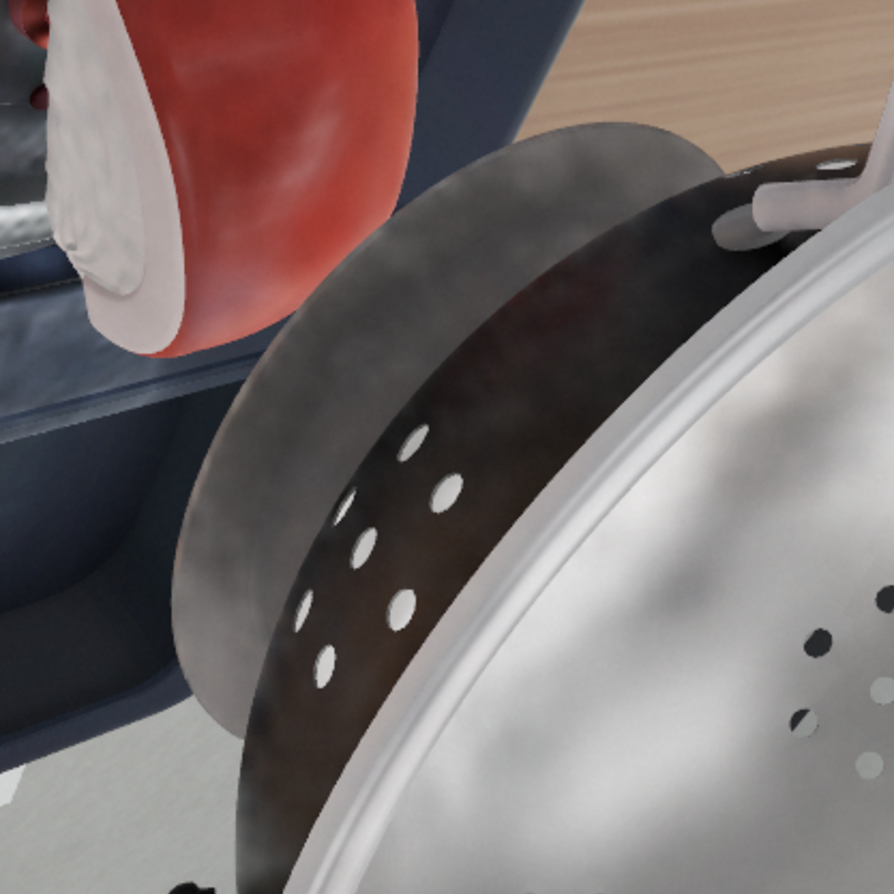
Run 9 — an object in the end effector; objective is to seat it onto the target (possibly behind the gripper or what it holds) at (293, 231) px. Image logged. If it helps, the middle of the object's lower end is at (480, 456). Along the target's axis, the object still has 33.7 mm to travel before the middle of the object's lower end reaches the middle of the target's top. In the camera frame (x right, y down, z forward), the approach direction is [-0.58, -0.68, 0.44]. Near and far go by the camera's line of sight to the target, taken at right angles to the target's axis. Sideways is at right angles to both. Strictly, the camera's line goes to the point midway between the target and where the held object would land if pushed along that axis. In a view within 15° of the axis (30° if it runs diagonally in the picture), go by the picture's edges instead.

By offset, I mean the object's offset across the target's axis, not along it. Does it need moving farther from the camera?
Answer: Yes.
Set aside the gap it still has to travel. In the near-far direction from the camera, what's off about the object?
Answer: It's too near the camera.
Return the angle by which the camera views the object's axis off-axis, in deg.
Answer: 56°
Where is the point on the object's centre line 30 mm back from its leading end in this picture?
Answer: (745, 680)
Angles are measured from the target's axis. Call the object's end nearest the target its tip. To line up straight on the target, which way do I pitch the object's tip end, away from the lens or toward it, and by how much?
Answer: Toward the lens, 11°
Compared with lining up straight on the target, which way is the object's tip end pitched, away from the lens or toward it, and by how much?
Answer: Away from the lens, 11°
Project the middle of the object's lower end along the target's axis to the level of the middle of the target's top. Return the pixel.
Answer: (253, 195)
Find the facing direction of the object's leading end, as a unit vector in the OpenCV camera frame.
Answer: [-0.60, -0.53, 0.60]
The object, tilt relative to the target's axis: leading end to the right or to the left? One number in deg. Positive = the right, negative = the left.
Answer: -7
